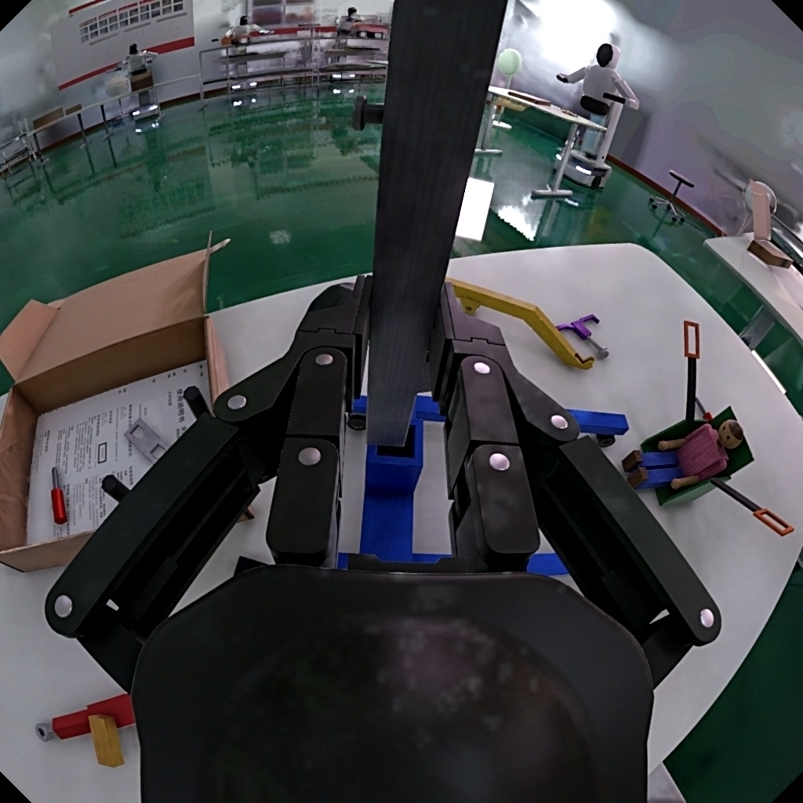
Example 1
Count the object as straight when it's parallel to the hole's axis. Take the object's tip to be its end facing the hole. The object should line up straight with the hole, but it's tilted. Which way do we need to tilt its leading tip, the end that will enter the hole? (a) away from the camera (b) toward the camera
b
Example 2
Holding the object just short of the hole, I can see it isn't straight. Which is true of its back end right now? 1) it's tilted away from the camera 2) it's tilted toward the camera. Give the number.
2
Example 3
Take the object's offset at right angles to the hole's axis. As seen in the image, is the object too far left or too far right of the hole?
Too far left
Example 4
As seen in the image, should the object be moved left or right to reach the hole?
Right
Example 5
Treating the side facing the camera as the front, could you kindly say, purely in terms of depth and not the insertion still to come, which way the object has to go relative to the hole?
Toward the back
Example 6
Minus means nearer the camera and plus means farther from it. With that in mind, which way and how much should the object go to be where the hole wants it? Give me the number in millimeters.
+4.9 mm
